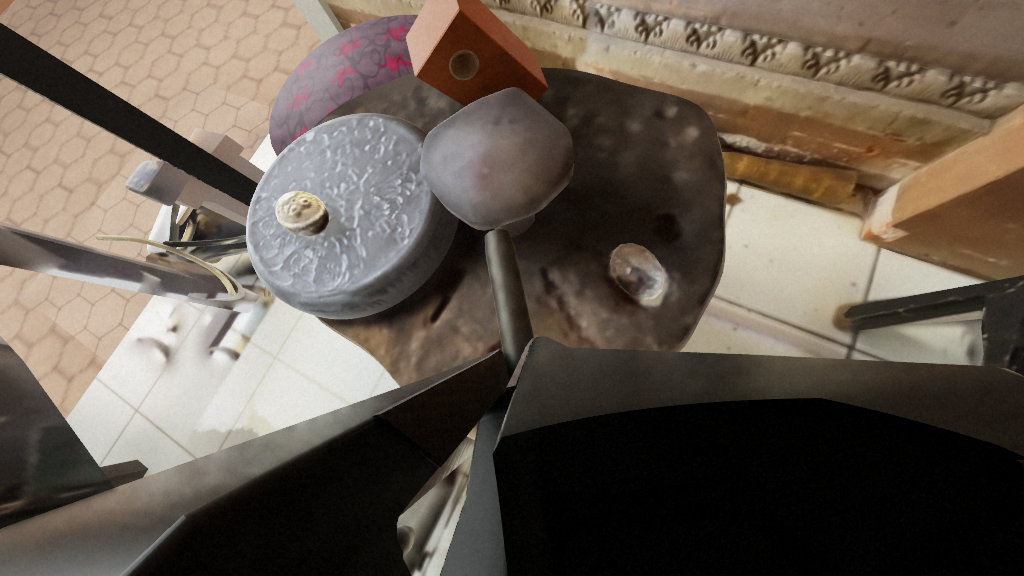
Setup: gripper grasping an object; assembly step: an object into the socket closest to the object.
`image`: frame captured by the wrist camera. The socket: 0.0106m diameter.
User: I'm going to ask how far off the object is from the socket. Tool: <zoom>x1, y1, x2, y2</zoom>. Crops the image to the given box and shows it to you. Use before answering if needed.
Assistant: <zoom>270, 0, 650, 380</zoom>
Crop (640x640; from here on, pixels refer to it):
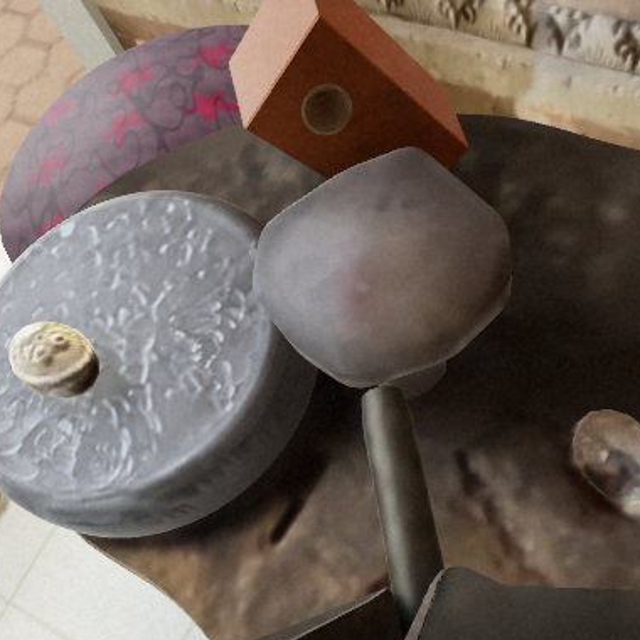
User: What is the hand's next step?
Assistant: Tilt the object's rear end 4 degrees right and 3 degrees farther from the camera, pivoting on its leading end. Shift the object 6.2 mm right. Then slide it straight in.
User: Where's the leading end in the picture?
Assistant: (382, 397)
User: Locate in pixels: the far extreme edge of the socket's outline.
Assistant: (332, 131)
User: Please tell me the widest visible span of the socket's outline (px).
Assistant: 46 px
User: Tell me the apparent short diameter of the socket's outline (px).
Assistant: 43 px
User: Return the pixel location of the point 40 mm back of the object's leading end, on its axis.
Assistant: (422, 599)
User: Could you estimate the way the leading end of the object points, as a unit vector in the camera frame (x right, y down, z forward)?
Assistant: [-0.19, -0.92, 0.34]
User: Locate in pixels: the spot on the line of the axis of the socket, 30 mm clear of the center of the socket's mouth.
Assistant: (356, 206)
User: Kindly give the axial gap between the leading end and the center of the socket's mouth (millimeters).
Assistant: 76.7 mm
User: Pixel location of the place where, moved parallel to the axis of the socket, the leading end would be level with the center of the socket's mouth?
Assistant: (302, 117)
